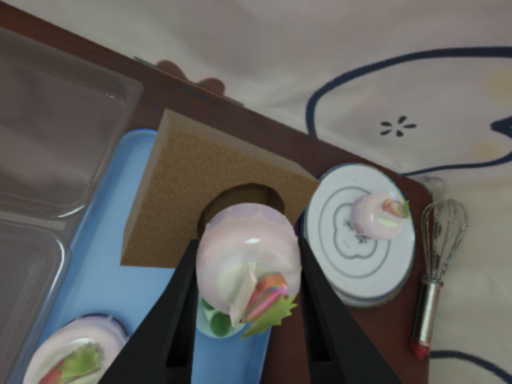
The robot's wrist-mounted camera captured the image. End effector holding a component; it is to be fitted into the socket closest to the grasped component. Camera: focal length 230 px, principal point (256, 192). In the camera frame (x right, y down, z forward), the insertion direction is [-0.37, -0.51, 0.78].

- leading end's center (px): (249, 244)
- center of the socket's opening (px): (243, 223)
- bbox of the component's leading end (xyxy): [202, 202, 295, 279]
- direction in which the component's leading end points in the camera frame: [-0.02, -0.40, 0.92]
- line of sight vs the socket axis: 44 degrees
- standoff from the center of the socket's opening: 14.4 mm
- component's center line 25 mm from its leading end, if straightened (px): (263, 271)
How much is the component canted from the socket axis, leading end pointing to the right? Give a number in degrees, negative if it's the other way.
16
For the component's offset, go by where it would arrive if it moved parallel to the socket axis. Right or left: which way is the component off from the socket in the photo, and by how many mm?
Left, 3.1 mm
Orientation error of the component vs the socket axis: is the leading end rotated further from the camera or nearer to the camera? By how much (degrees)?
further, 16 degrees
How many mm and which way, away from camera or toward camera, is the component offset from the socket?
7.1 mm away from the camera.
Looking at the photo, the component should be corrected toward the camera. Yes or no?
Yes
